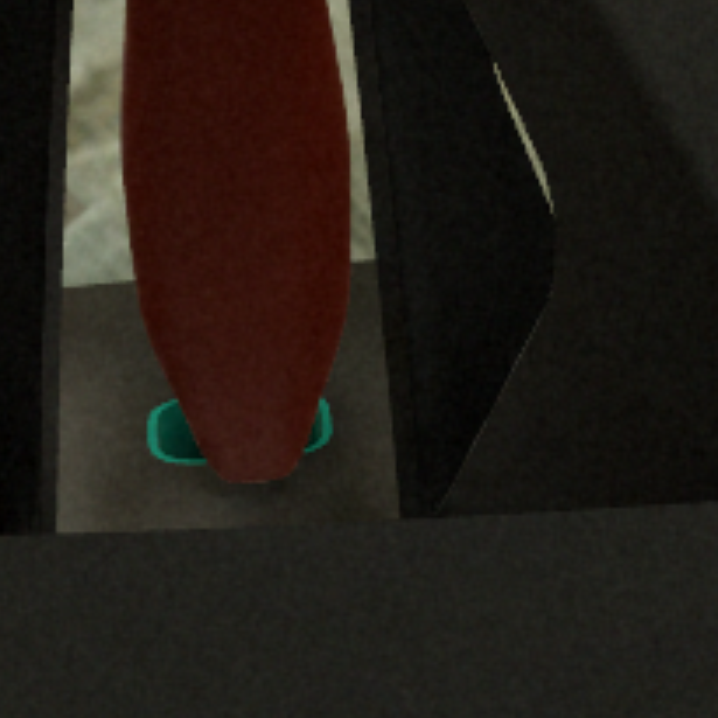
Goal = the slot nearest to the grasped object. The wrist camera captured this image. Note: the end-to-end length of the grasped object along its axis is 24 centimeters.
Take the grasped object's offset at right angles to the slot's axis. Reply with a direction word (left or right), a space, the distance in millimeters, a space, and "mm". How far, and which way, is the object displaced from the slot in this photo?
right 1.7 mm

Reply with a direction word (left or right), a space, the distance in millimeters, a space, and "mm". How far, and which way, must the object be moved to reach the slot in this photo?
left 1.7 mm

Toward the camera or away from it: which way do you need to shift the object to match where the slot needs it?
Away

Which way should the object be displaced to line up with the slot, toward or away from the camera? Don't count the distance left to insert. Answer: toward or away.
away

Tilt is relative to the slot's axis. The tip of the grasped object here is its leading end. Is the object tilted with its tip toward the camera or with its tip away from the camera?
It's tilted 8° with its tip away from the camera.

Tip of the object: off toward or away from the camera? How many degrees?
Away, 8°

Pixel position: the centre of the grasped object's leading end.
(255, 472)

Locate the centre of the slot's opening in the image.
(239, 425)

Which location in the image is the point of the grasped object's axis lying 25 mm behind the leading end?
(248, 368)

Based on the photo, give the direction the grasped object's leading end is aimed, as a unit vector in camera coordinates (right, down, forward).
[0.03, 0.56, 0.83]

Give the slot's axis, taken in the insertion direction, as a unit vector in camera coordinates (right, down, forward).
[0.04, 0.67, 0.74]

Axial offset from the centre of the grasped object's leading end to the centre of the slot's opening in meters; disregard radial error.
0.0032 m

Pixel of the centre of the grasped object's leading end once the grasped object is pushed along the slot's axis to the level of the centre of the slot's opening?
(256, 487)
